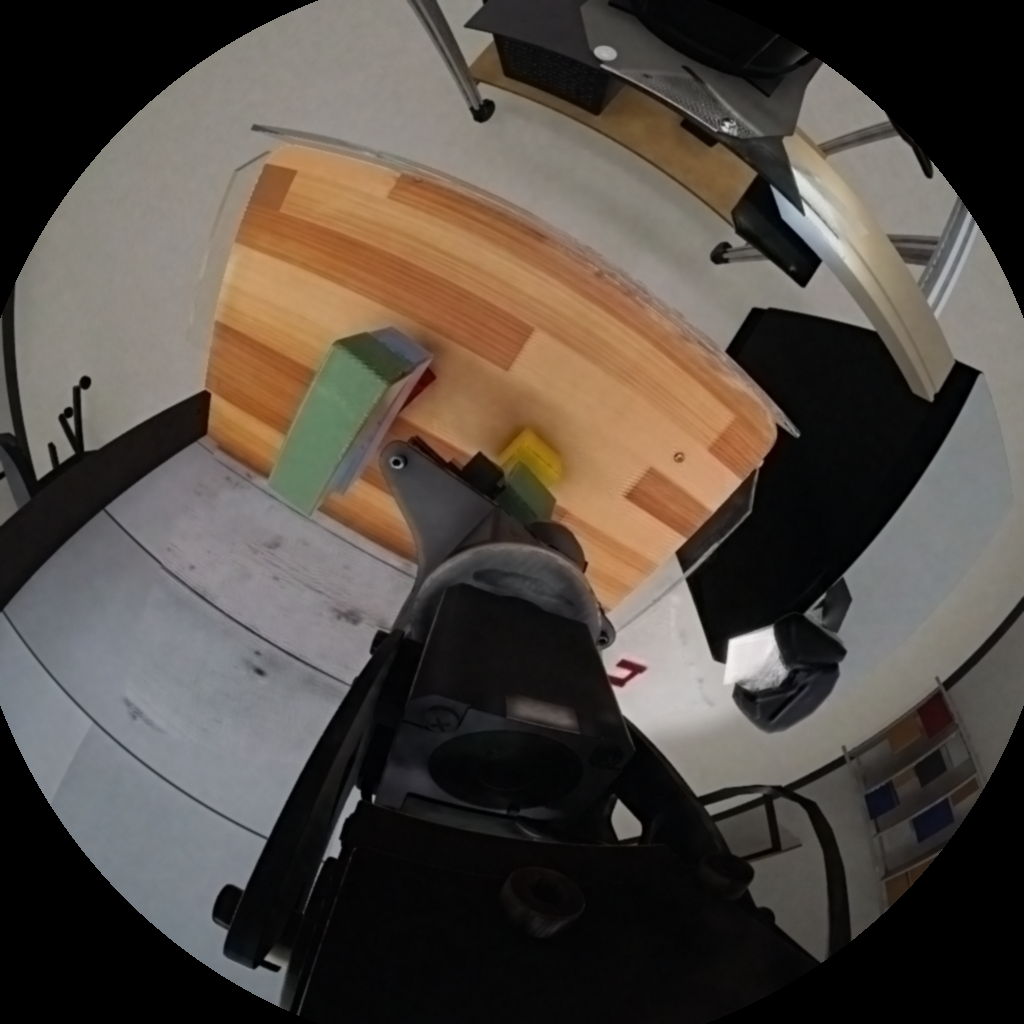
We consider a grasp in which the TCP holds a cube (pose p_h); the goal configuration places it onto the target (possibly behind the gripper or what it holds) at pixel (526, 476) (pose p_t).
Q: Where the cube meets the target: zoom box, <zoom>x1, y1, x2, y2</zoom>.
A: <zoom>420, 370, 610, 560</zoom>
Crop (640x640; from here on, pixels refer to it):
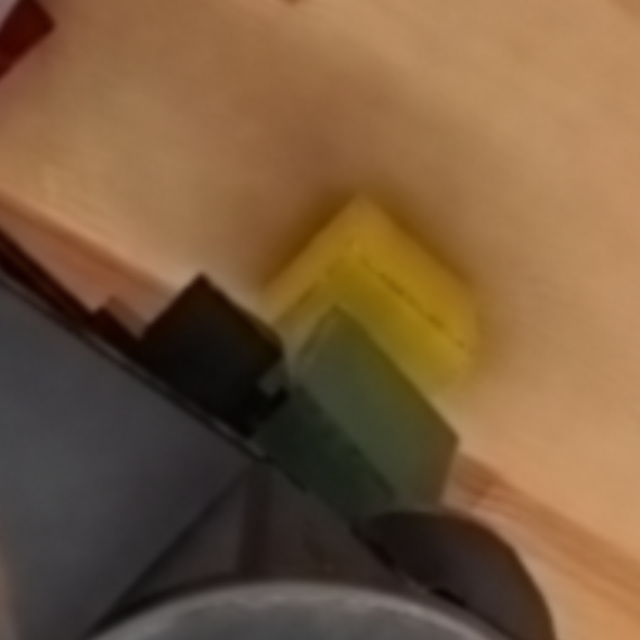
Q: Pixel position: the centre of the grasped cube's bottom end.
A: [329, 421]
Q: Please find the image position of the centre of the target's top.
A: [357, 358]
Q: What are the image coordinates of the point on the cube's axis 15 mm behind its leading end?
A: [305, 469]
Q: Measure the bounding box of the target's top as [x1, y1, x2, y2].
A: [235, 244, 480, 462]
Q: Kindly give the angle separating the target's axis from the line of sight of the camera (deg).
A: 28 deg
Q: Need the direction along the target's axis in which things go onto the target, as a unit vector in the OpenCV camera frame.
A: [0.10, -0.54, 0.84]
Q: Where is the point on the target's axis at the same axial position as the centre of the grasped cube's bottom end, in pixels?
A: [344, 447]
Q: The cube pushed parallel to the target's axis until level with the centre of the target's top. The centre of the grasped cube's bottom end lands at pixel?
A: [344, 333]
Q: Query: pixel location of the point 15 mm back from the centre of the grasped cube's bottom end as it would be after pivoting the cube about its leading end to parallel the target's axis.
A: [320, 475]
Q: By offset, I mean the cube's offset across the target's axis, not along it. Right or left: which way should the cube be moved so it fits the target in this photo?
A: right
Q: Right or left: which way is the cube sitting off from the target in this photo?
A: left
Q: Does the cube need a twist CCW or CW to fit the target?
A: It needs a 5° twist CCW.
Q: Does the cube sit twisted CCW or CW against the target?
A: It sits twisted 5° CW.
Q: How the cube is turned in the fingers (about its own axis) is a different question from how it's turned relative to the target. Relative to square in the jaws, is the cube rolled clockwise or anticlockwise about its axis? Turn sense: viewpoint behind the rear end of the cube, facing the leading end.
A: clockwise
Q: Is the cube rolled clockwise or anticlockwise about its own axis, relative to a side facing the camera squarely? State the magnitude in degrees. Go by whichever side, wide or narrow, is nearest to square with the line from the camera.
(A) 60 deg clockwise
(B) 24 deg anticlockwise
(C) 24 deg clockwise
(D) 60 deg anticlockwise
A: C
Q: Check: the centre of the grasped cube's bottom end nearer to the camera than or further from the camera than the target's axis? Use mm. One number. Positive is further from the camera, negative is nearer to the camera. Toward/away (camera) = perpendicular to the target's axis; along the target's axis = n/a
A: -4.2
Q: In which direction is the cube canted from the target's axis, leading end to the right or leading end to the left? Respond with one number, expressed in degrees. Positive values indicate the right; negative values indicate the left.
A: +9
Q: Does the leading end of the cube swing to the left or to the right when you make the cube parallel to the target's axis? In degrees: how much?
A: left, 9 deg
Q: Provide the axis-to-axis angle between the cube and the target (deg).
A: 9 deg
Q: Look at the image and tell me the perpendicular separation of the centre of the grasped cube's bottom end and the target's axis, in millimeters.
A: 5.1 mm
